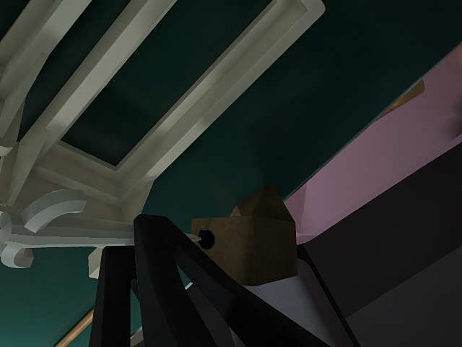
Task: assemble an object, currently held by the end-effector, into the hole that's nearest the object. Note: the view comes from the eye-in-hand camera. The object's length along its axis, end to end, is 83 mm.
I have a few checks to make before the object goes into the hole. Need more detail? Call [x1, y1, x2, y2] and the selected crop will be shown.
[150, 210, 250, 310]
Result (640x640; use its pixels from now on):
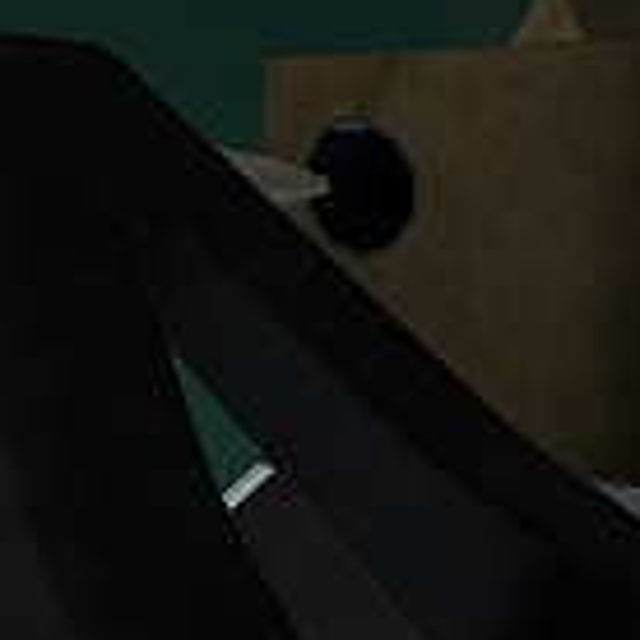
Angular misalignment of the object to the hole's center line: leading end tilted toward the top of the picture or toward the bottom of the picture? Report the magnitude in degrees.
1° down
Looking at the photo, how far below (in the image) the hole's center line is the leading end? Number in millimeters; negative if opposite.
0
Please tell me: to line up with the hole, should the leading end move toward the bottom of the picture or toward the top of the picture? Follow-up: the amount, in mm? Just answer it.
0 mm
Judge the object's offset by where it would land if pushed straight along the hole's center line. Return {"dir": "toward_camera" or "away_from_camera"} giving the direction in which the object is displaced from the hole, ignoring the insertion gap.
{"dir": "away_from_camera"}
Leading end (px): (324, 185)
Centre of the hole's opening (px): (358, 185)
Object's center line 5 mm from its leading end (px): (281, 182)
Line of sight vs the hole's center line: 33°
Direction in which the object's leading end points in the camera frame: [0.50, 0.19, 0.84]
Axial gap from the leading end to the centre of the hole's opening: 2 mm
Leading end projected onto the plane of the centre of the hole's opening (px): (339, 185)
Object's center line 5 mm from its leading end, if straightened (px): (283, 184)
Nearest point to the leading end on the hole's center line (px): (343, 185)
